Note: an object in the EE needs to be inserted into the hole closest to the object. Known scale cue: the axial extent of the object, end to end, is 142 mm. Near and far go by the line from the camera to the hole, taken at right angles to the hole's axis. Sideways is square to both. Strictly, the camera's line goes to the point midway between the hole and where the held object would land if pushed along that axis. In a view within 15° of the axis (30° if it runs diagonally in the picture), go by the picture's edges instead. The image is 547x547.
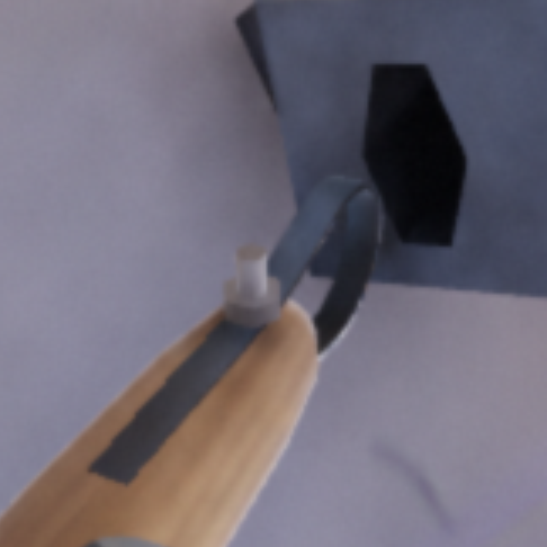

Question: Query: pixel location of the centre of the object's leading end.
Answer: (366, 216)
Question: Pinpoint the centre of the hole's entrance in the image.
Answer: (413, 157)
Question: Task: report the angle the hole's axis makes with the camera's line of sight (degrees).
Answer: 36 degrees
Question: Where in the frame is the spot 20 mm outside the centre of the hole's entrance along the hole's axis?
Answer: (342, 246)
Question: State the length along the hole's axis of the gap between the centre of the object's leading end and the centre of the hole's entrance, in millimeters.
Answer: 2.9 mm
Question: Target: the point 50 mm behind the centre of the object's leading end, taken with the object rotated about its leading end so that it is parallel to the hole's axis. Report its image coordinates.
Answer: (155, 481)
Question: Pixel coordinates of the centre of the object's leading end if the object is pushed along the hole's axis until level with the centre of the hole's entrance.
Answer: (376, 203)
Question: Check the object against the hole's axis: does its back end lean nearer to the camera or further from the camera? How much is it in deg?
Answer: 0 degrees
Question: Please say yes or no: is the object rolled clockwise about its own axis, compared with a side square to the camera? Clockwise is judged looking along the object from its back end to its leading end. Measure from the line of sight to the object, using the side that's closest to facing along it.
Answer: No
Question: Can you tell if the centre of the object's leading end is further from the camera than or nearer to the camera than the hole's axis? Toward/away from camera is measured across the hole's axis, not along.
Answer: Further
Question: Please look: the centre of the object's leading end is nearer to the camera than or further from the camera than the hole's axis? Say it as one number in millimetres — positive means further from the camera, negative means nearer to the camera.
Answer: 8.5
